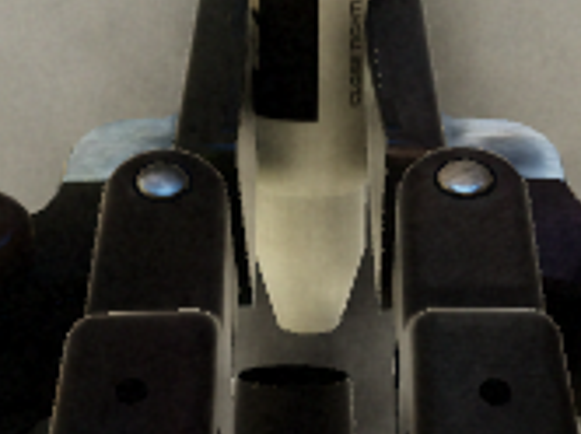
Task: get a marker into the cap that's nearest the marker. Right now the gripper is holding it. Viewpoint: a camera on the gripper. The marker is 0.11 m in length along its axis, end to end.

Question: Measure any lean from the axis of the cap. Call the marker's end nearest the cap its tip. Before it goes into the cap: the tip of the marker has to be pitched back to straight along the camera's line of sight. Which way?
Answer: Toward the lens

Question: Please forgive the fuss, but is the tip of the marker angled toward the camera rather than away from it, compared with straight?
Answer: No

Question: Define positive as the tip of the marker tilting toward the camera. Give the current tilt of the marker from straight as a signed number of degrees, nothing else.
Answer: -14

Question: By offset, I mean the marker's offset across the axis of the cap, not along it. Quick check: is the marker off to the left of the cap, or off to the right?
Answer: It's off to the right.

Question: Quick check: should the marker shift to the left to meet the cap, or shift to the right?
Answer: It should shift to the left.
